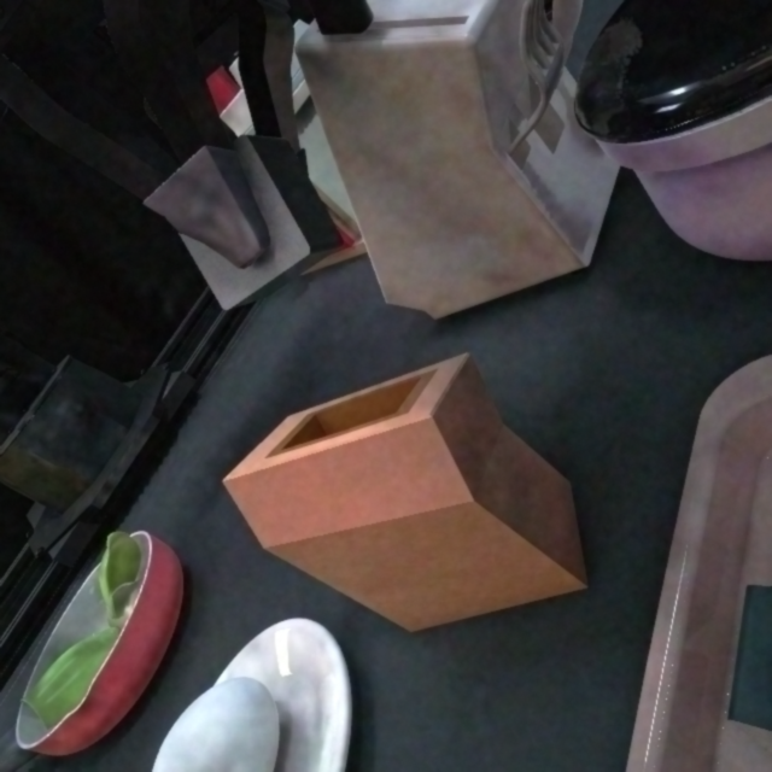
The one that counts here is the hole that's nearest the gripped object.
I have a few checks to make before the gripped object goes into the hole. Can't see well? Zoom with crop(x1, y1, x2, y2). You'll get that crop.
crop(200, 160, 570, 530)
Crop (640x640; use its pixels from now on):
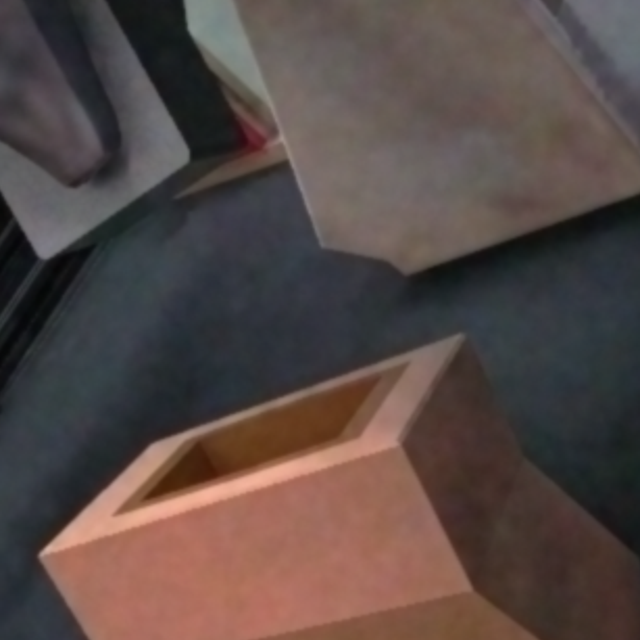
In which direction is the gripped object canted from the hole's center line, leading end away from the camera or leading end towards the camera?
towards
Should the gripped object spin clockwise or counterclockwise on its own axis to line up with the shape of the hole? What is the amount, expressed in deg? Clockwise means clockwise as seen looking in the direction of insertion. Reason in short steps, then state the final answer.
Across its leading end, its midline runs from (77, 251) to (224, 151)
Matched to the hole, that would run from (78, 251) to (223, 151)
So it's rolled about 1° counterclockwise
Final answer: clockwise, 1°
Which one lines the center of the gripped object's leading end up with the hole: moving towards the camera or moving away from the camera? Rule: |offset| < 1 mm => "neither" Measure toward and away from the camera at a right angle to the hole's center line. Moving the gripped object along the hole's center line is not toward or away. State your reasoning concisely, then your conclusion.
Leading end at (147, 204), hole at (260, 439)
Gap along the axis ≈ 39.9 mm
Pushed straight in, it lands at (251, 399)
Its miss has a component of 38.6 px away from the camera
Scale that way ≈ 1.39 px/mm
Offset = 38.6 / 1.39 = 27.8 mm
Final answer: towards
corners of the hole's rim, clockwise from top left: (200, 438), (383, 374), (336, 439), (137, 504)
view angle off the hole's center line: 75°
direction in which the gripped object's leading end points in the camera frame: [0.49, 0.87, 0.09]
